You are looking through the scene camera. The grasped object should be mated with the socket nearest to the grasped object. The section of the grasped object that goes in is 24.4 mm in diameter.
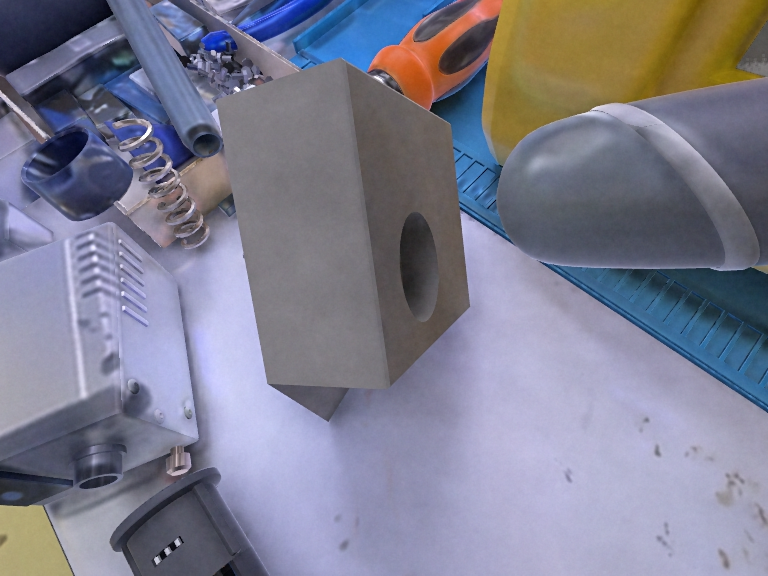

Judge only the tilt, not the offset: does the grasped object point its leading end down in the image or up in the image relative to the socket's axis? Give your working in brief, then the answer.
Leading end at (501, 200)
30 mm back along its center line: (700, 181)
If it were straight, that would be at (695, 172)
The difference has a component of 10.9 px down in the image
At about 6.62 px/mm, that's 10.9 / 6.62 = 1.6 mm
Its rear end leans asin(1.6 / 30) = 3° that way, so its leading end points up in the image
Final answer: up
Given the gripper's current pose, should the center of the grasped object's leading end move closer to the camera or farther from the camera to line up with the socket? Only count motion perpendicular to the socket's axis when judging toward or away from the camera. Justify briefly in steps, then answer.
Leading end at (501, 200), socket at (421, 266)
Gap along the axis ≈ 21.4 mm
Pushed straight in, it lands at (397, 215)
Its miss has a component of 18.7 px closer to the camera
Scale that way ≈ 1.62 px/mm
Offset = 18.7 / 1.62 = 11.5 mm
Final answer: farther
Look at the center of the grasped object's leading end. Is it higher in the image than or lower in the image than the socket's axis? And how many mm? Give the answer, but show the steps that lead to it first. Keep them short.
Leading end at (501, 200), socket at (421, 266)
Gap along the axis ≈ 21.4 mm
Pushed straight in, it lands at (397, 215)
Its miss has a component of 53.2 px up in the image
Scale that way ≈ 4.5 px/mm
Offset = 53.2 / 4.5 = 11.8 mm
Final answer: 11.8 mm higher
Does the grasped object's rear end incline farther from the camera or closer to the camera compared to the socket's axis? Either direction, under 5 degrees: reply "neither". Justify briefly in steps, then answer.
If it were straight, the grasped object would be seen about 81° from end-on
It's seen about 73° from end-on
Its rear end leans 81 - 73 = 8° closer to the camera, so its leading end points farther from the camera
Final answer: closer
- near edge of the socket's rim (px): (400, 272)
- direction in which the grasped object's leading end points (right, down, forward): [-0.84, -0.02, 0.54]
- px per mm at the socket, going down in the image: 4.2
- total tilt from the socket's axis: 9 degrees
